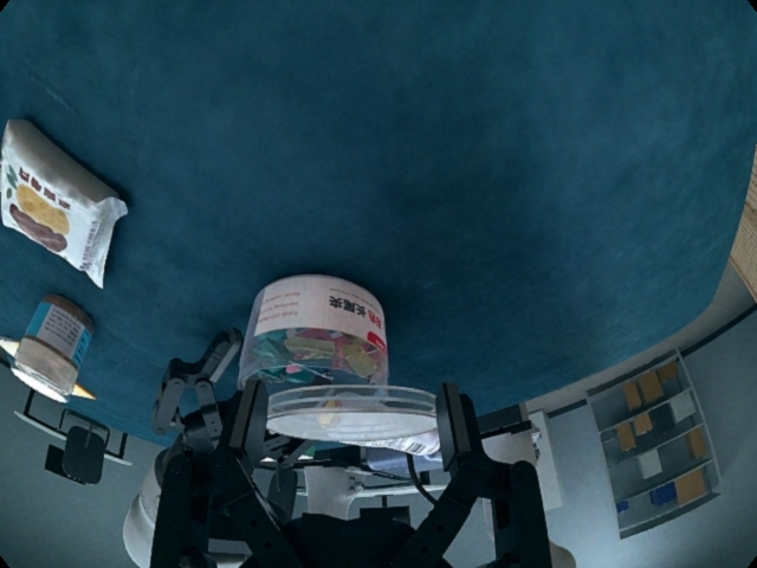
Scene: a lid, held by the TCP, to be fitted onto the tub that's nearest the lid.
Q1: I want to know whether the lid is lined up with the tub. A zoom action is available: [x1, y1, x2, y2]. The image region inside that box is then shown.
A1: [100, 90, 570, 560]
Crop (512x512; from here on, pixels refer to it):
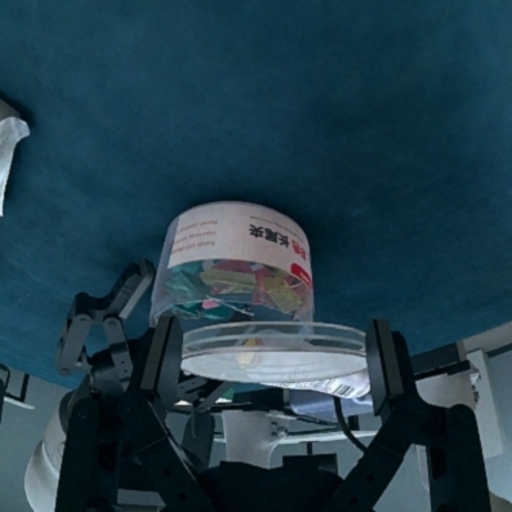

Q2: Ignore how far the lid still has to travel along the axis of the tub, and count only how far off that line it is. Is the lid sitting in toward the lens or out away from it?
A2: in

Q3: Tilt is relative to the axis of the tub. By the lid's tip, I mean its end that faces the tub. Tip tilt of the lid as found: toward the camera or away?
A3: As found, the tip is tilted 5° toward the camera.

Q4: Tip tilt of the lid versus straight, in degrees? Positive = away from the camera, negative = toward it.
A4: -5°

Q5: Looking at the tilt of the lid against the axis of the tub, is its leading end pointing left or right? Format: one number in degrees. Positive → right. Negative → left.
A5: -1
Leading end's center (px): [274, 348]
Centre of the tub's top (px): [231, 332]
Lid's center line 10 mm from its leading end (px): [275, 367]
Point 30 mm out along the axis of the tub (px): [229, 382]
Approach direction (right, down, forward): [-0.04, -0.76, 0.64]
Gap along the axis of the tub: 15 mm
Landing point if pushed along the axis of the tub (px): [274, 322]
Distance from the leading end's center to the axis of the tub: 30 mm
